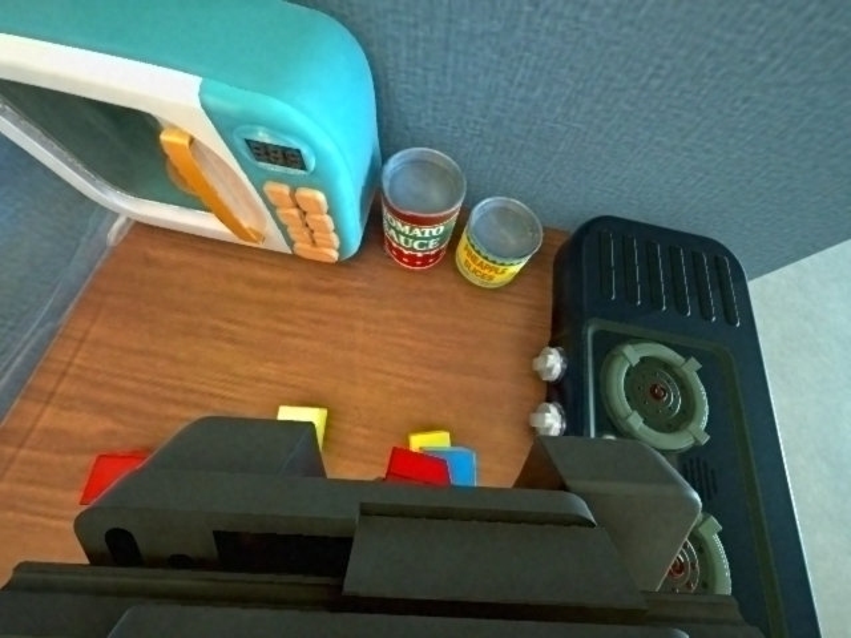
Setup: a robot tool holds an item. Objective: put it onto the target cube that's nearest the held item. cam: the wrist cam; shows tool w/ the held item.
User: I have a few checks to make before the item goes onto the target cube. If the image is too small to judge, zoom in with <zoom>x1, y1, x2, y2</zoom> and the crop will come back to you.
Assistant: <zoom>260, 350, 500, 590</zoom>
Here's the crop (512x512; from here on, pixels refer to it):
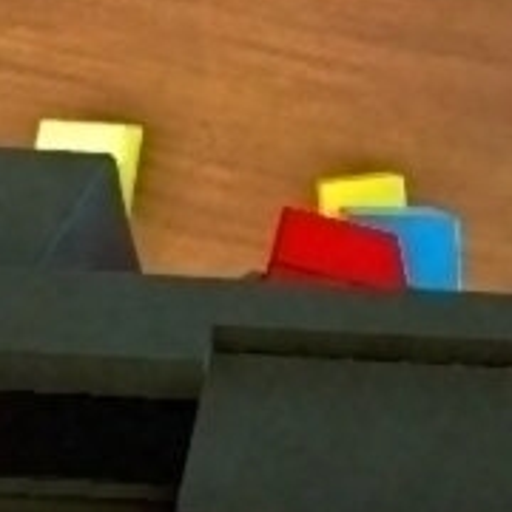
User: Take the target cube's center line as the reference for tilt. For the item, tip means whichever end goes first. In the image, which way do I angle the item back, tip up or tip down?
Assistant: Tip down
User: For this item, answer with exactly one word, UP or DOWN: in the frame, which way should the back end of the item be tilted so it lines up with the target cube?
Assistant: UP
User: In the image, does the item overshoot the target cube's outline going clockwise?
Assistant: Yes.
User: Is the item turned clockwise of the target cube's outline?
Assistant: Yes.
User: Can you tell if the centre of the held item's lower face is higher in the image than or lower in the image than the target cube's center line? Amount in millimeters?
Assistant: Higher, 1 mm
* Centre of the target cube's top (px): (403, 277)
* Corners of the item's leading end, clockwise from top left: (283, 203), (400, 233), (369, 356), (251, 326)
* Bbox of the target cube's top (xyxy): [343, 214, 462, 344]
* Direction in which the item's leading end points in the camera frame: [-0.03, 0.05, 1.00]
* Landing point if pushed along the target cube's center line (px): (324, 276)
